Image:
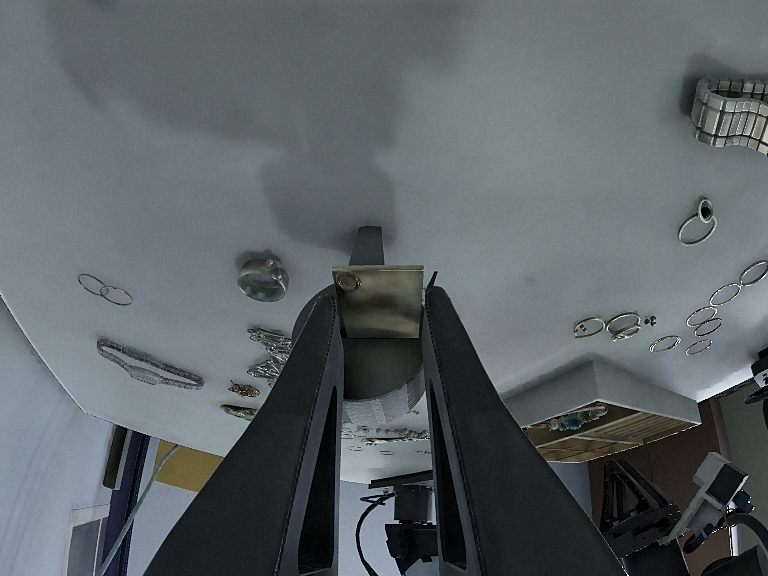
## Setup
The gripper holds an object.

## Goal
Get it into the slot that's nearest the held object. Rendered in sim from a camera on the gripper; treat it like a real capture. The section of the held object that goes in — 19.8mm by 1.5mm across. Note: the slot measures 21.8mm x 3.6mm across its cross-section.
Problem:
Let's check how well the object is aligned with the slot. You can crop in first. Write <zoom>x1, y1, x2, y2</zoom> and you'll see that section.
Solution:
<zoom>270, 210, 510, 450</zoom>
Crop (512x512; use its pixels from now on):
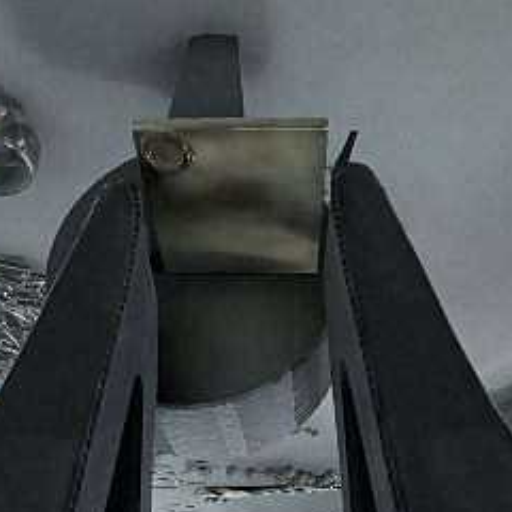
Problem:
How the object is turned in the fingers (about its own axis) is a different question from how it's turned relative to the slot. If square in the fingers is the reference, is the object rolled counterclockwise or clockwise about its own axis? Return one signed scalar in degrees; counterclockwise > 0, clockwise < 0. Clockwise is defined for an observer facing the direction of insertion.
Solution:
-2
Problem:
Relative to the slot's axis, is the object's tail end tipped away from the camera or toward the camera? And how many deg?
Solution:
Toward, 1 deg
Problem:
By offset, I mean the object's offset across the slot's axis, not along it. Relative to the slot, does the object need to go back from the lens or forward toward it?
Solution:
Back from the lens, 3.4 mm.
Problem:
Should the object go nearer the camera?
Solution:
No
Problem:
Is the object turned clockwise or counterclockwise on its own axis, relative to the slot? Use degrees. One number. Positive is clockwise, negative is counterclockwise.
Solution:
-1
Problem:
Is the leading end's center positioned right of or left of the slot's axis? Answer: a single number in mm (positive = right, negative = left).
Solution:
5.8
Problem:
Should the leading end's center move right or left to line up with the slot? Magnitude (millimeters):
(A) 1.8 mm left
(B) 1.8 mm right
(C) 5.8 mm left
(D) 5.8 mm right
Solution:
C
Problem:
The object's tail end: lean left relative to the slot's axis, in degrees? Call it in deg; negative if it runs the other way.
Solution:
0
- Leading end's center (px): [241, 270]
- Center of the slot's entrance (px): [191, 262]
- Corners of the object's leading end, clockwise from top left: [168, 266], [316, 264], [316, 274], [167, 275]
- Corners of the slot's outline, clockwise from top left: [110, 249], [278, 249], [277, 274], [106, 273]
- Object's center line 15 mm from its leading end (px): [229, 205]
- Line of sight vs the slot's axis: 30 deg
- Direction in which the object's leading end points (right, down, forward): [0.09, 0.57, 0.81]
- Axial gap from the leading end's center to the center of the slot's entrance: 1.1 mm
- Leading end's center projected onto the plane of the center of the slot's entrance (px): [242, 274]
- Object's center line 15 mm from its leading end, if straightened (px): [230, 204]
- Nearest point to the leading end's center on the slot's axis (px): [190, 257]
